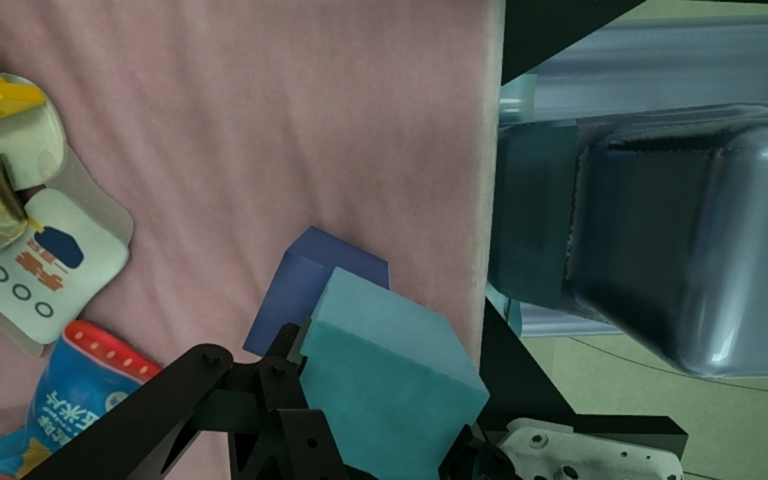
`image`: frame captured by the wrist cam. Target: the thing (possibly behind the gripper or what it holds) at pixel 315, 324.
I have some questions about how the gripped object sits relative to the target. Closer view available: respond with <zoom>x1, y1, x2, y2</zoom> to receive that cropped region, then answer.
<zoom>140, 30, 590, 480</zoom>
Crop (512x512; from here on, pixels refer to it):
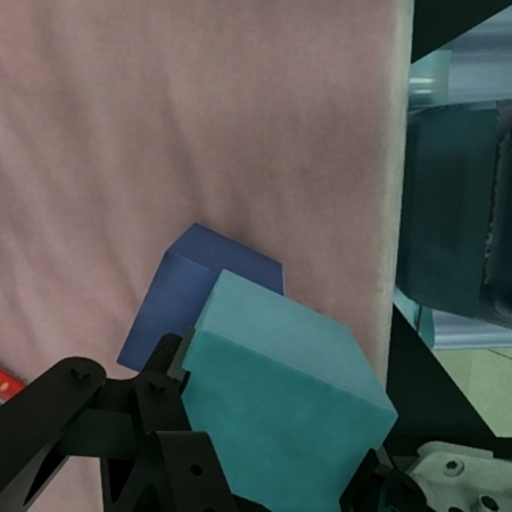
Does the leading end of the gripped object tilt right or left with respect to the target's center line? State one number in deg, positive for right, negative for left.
-1
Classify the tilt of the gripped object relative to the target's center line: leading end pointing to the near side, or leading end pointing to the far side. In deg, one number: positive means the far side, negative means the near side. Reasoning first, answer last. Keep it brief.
Leading end at (256, 356)
50 mm back along its center line: (255, 421)
If it were straight, that would be at (250, 430)
The difference has a component of 8.5 px to the near side
At about 2.23 px/mm, that's 8.5 / 2.23 = 3.8 mm
Its rear end leans asin(3.8 / 50) = 4° that way, so its leading end points to the far side
Final answer: 4
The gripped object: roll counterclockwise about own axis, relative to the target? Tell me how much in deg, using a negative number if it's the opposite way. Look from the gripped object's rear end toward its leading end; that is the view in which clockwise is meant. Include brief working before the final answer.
Across its leading end, its midline runs from (193, 328) to (316, 382)
Matched to the target, that would run from (193, 328) to (316, 382)
So it's rolled about 0°
Final answer: 0
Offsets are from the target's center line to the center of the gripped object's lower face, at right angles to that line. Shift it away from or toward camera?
Toward
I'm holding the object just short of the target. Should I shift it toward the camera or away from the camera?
I should shift it toward the camera.
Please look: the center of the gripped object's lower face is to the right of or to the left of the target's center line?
right
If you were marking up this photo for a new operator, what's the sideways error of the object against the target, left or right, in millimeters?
Right, 31.4 mm
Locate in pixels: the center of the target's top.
(199, 334)
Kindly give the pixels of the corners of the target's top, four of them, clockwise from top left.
(165, 248), (287, 304), (228, 411), (114, 363)
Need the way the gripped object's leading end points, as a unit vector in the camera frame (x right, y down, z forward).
[-0.05, -0.18, 0.98]
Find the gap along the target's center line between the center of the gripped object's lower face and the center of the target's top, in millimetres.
6.3
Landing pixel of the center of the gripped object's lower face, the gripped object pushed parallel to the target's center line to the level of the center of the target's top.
(257, 349)
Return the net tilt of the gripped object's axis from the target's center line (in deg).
5
